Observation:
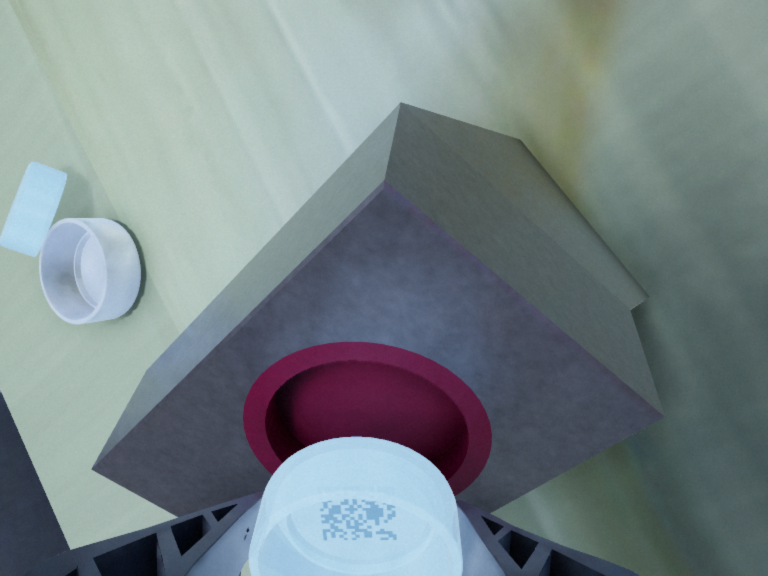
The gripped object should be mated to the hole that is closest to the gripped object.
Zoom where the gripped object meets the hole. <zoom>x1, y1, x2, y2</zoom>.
<zoom>110, 156, 530, 576</zoom>
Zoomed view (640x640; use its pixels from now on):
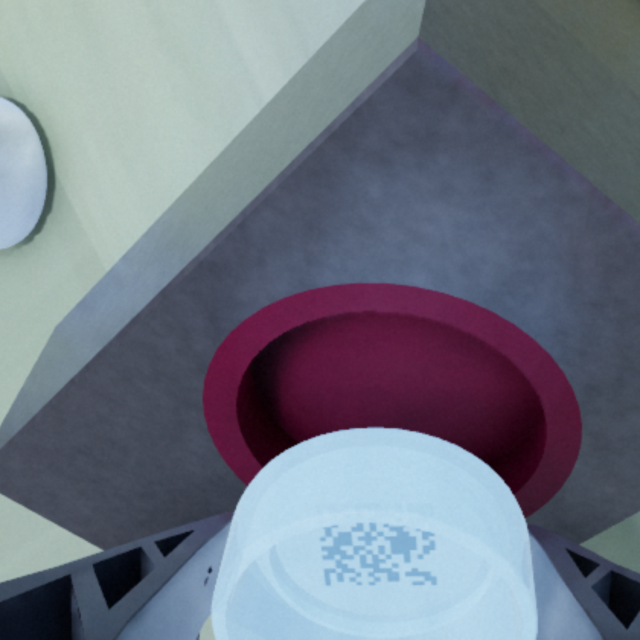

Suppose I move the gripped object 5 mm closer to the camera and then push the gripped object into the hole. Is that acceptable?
No. Swing the gripped object's rear end 3 deg left and 7 deg farther from the camera, pivoting on its leading end. Then make that move, and push it straight in.

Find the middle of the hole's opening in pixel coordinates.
(389, 428)

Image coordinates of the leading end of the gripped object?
(380, 534)

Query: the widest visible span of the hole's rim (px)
313

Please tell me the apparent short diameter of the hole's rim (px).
210

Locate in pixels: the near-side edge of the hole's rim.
(406, 313)

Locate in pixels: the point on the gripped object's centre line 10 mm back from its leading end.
(375, 609)

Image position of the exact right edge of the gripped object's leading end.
(524, 549)

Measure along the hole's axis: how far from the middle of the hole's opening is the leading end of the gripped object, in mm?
11 mm

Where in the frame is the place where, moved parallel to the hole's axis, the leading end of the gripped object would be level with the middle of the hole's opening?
(392, 455)

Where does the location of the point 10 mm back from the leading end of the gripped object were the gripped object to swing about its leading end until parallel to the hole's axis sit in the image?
(368, 616)
